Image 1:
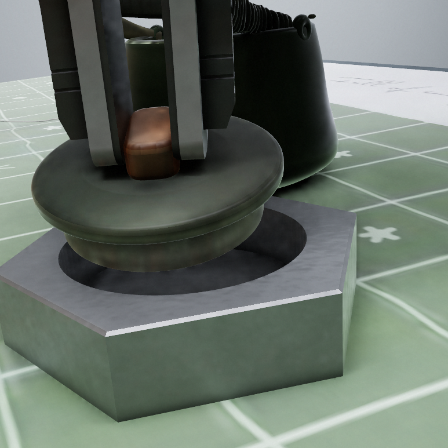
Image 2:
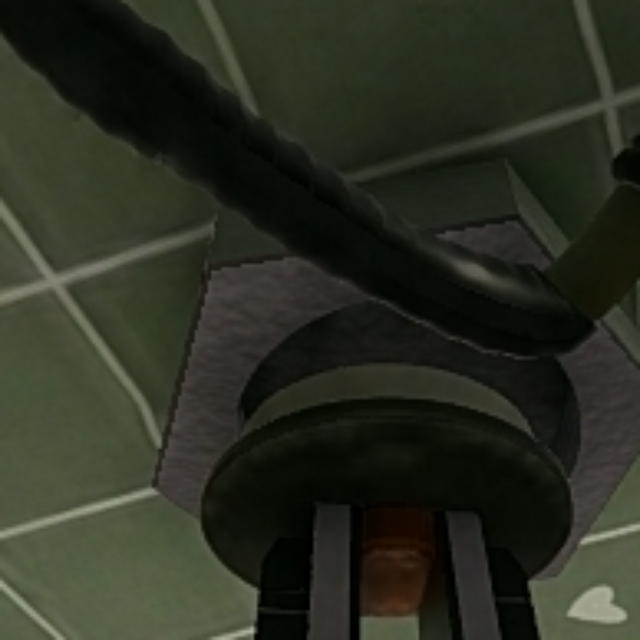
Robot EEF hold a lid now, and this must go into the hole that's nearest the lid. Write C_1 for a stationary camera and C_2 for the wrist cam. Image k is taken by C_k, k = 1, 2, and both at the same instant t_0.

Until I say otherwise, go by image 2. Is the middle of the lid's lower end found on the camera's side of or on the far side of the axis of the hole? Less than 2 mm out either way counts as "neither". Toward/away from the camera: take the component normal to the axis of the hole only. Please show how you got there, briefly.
Image 2: leading end at x=389, y=461, hole at x=410, y=448
Image 1: leading end at x=162, y=212, hole at x=181, y=240
Let g be the gap along the axis, d the offset away from image 2's camera, and s the offset to the right in image 2
s ≈ -3.7 mm
In image 2 it looks 2.0 mm out along the axis: 0.64 g + 0.77 d + 0.01 s = 2.0
In image 1 it looks 7.3 mm out along the axis: 0.93 g - 0.36 d + 0.02 s = 7.3
Solving: g = 6.8 mm, d = -3.0 mm
Final answer: camera's side
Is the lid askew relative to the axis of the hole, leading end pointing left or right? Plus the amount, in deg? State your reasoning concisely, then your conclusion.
Leading end at x=389, y=461
20 mm back along its center line: x=390, y=565
If it were straight, that would be at x=393, y=547
The difference has a component of 4.5 px left
At about 6.52 px/mm, that's 4.5 / 6.52 = 0.7 mm
Its rear end leans asin(0.7 / 20) = 2° that way, so its leading end points right
Final answer: 2 deg right
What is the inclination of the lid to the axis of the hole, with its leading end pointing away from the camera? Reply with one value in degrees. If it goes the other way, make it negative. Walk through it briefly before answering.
Leading end at x=389, y=461
20 mm back along its center line: x=390, y=565
If it were straight, that would be at x=393, y=547
The difference has a component of 20.2 px away from the camera
At about 4.51 px/mm, that's 20.2 / 4.51 = 4.5 mm
Its rear end leans asin(4.5 / 20) = 13° that way, so its leading end points towards the camera
Final answer: -13
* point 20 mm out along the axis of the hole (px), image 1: x=173, y=161
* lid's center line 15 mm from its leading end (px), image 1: x=155, y=157
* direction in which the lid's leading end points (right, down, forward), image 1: [0.12, 0.83, 0.54]
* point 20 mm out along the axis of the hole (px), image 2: x=416, y=528
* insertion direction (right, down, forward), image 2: [-0.10, -0.69, 0.72]
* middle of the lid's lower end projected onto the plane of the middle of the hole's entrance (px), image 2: x=388, y=436
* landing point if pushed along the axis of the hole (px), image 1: x=165, y=238
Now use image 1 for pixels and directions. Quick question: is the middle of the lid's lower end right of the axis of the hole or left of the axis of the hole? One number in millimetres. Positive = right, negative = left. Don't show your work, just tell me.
-3.8
